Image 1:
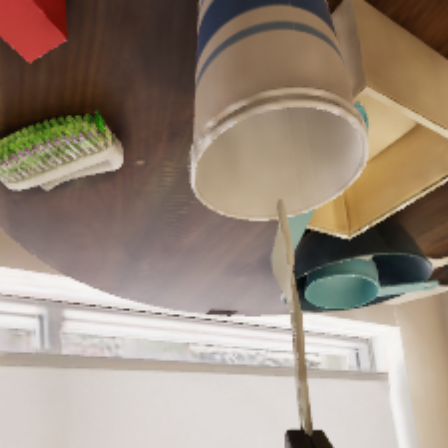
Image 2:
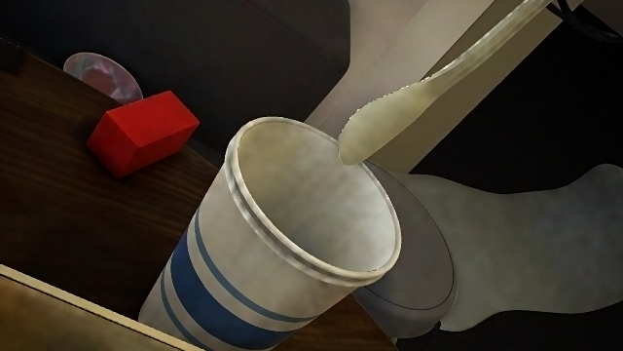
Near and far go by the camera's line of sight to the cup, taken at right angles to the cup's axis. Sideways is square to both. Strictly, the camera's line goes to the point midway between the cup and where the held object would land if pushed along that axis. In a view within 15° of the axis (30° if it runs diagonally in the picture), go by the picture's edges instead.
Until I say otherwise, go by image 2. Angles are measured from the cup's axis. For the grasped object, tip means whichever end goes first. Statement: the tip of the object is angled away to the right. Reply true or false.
false

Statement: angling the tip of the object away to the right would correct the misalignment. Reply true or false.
true

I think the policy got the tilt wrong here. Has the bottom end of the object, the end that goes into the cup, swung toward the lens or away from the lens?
toward

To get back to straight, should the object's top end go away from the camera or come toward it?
Toward

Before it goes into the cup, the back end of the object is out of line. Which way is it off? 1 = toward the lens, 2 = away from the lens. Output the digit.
2

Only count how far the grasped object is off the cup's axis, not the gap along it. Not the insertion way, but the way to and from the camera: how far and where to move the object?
3.7 mm farther from the camera

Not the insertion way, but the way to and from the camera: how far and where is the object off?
3.7 mm too close to the camera

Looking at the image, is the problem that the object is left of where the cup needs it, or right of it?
It's left of it.

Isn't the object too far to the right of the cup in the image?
No
